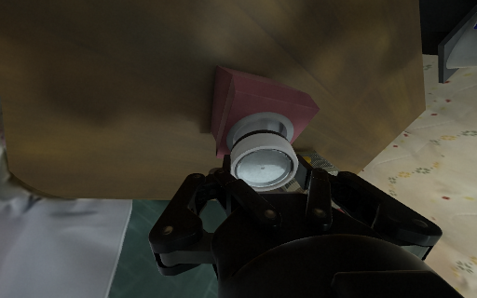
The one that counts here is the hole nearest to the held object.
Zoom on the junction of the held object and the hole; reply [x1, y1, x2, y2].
[190, 80, 320, 210]
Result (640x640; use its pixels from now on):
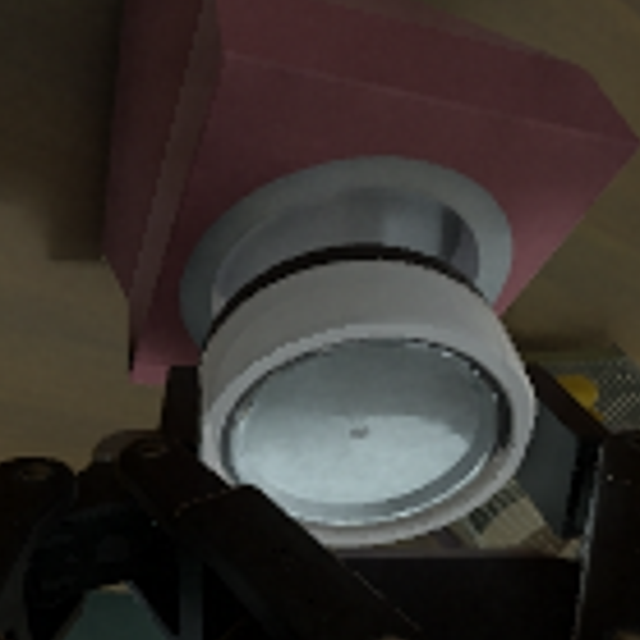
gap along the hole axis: 29.1 mm
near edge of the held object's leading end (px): (316, 246)
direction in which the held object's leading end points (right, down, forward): [-0.03, -0.64, 0.77]
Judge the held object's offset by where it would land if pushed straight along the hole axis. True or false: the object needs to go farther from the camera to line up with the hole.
True
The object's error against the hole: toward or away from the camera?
Toward
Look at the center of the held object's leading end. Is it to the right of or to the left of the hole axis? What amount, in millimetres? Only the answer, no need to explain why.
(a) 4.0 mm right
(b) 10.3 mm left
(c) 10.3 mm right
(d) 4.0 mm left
d
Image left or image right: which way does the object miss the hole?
Image left
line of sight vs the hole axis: 49°
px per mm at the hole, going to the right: 3.7
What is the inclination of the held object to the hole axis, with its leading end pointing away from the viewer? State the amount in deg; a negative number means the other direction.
11
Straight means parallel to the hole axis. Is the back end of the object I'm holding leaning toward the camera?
Yes.
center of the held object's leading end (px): (346, 365)
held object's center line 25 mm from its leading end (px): (363, 443)
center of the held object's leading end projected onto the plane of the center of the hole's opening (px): (325, 278)
